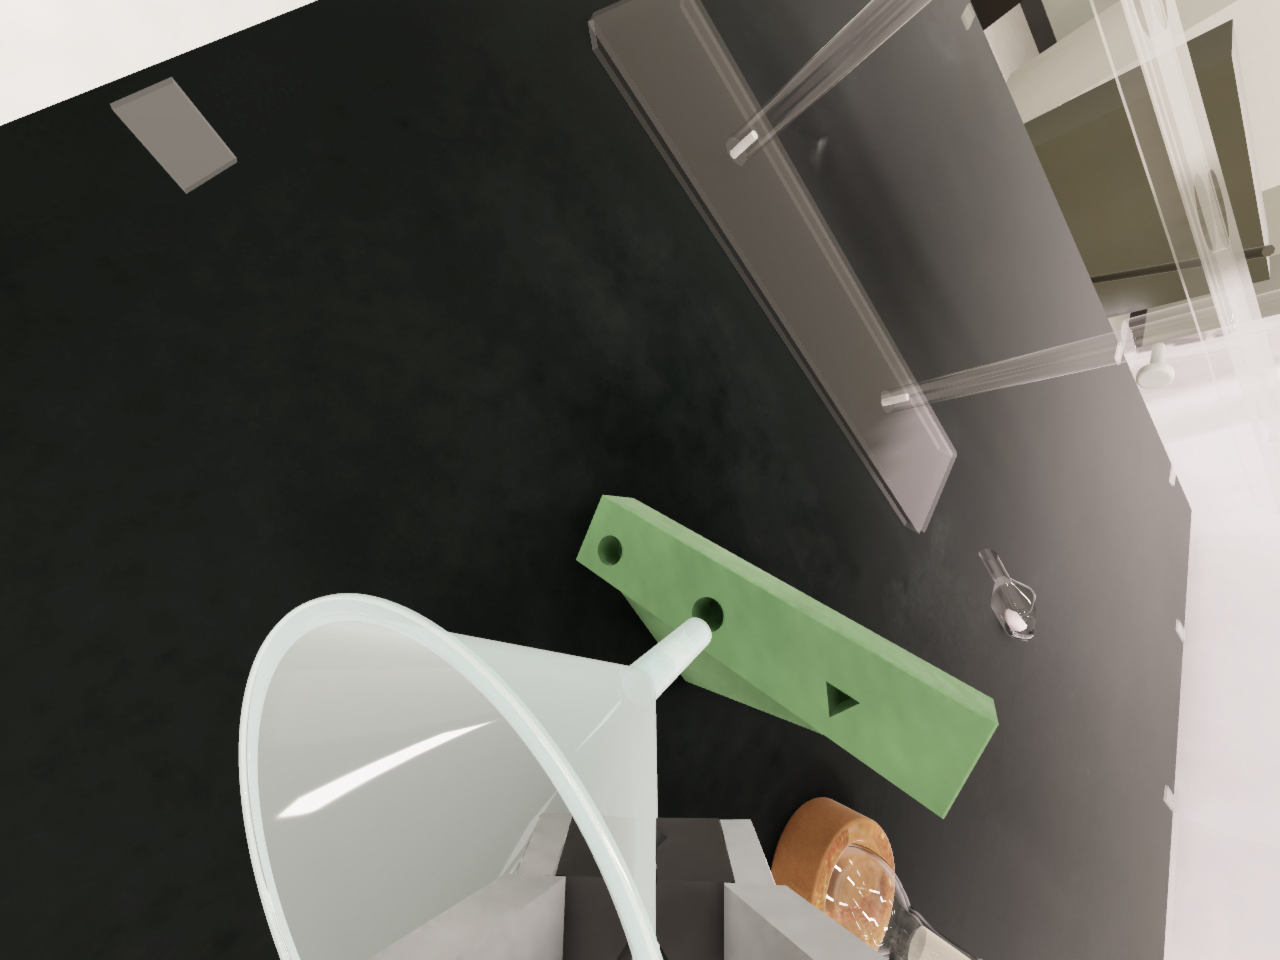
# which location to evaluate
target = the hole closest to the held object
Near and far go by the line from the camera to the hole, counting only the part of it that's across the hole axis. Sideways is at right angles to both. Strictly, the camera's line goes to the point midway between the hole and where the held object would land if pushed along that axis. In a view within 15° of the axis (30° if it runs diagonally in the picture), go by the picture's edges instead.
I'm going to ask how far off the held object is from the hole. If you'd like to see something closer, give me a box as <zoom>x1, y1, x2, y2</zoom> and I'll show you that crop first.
<zoom>630, 580, 760, 710</zoom>
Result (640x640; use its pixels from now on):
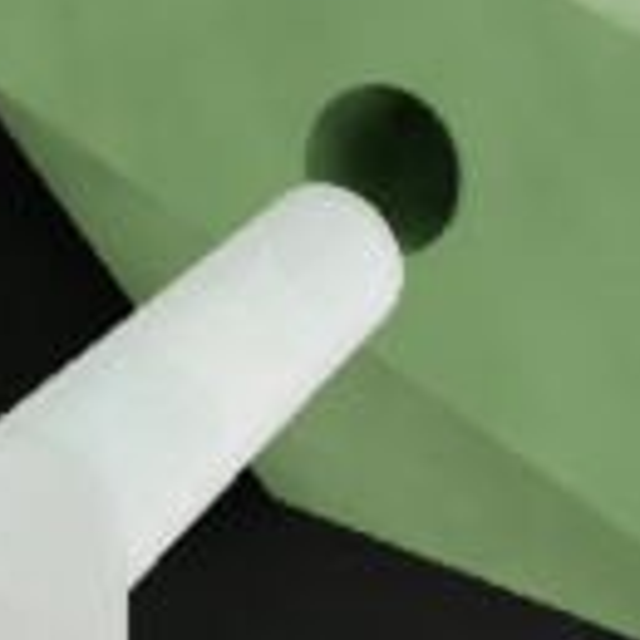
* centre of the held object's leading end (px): (331, 258)
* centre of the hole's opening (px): (381, 170)
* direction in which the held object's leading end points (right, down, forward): [0.50, -0.09, 0.86]
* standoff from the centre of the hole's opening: 14.1 mm
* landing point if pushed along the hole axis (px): (417, 225)
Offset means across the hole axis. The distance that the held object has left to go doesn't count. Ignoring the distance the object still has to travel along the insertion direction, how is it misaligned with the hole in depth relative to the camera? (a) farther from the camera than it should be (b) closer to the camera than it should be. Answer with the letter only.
b
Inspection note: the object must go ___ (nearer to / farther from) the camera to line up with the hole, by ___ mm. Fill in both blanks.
Farther from, 1.2 mm
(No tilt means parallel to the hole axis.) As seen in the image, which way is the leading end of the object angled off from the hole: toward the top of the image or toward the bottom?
top
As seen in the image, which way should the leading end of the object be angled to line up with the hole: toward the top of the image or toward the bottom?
bottom
